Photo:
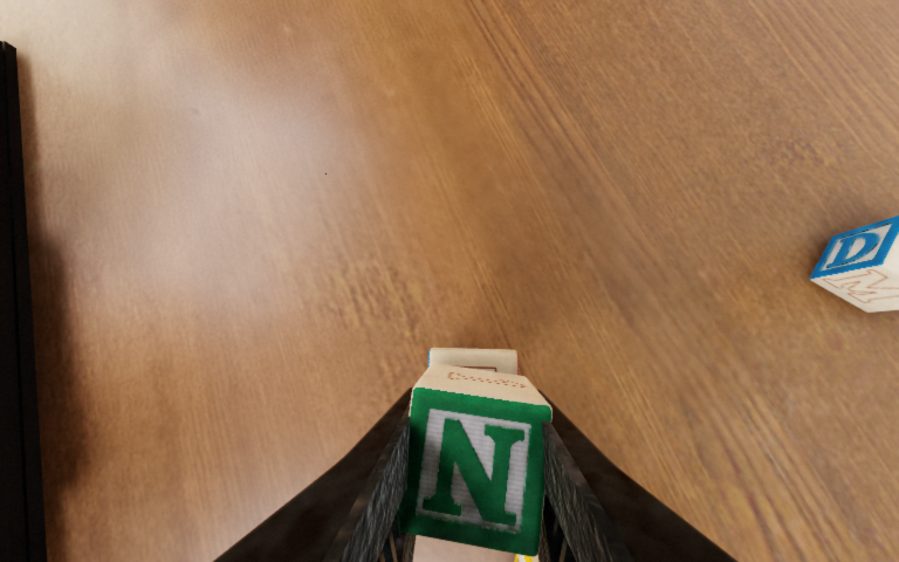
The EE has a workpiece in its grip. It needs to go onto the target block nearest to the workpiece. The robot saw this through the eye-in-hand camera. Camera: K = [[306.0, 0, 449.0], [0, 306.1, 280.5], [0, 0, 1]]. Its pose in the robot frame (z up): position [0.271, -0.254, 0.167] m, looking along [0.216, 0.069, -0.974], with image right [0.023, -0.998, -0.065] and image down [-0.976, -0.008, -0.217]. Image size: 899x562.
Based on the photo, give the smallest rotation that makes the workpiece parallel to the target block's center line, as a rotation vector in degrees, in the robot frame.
[0, 7, 0]
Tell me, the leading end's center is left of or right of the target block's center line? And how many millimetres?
0 mm
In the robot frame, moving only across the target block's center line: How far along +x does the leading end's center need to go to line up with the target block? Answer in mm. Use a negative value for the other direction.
6
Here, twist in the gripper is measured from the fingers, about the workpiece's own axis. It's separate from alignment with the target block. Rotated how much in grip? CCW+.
-7°
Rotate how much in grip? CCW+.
+7°
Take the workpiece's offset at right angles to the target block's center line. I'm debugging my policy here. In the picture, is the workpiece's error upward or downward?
Downward
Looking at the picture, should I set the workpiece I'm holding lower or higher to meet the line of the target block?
higher
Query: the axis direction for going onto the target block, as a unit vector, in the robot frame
[0.00, 0.00, -1.00]
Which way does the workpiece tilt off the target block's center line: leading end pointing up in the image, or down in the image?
Up
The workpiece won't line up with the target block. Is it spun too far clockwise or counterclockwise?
It's spun 6° too far clockwise.
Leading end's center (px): [472, 419]
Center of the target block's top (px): [472, 396]
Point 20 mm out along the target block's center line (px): [473, 408]
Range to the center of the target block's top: 10.6 cm
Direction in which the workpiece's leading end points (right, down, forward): [0.07, 0.10, 0.99]
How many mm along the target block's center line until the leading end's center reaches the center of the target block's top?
Hard to tell when looking along the axis: roughly 3 to 14 mm. A side view would settle it.
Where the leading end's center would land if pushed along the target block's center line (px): [472, 415]
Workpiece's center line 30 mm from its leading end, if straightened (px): [473, 451]
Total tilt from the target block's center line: 7°
